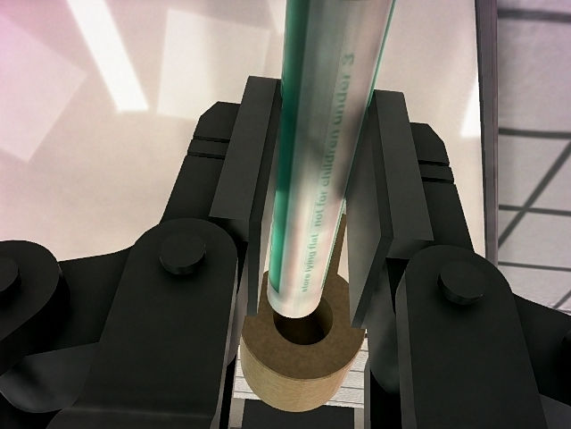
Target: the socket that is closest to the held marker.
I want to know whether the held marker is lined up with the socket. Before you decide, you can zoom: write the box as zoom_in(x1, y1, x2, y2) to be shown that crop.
zoom_in(130, 149, 410, 429)
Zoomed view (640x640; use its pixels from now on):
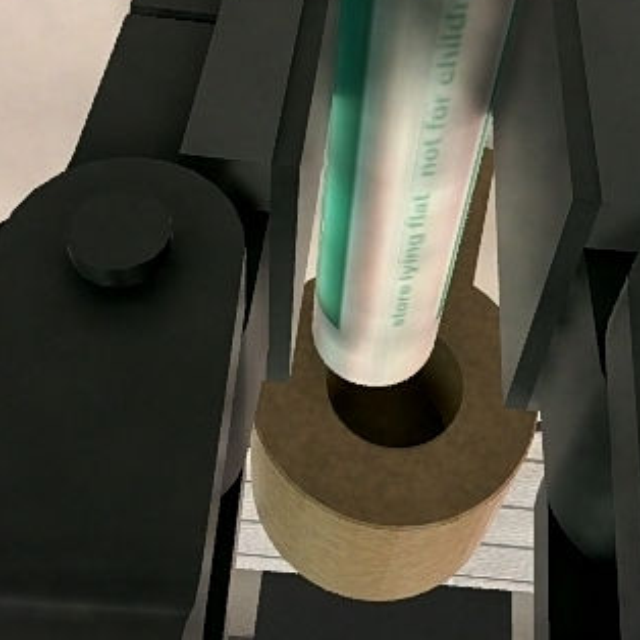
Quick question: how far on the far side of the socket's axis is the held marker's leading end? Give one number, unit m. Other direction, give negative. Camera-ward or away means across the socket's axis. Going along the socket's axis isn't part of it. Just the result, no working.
-0.003
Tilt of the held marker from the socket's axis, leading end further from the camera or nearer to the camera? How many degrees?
nearer, 2°
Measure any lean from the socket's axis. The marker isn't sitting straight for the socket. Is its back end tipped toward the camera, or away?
Away
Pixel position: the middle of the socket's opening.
(395, 381)
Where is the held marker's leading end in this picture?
(373, 334)
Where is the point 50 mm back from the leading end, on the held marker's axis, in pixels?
(418, 49)
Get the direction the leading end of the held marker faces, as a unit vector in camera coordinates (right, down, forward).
[-0.07, 0.63, 0.77]
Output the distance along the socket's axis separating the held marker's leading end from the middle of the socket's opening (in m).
0.017 m
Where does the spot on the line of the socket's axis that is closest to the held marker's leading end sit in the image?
(408, 322)
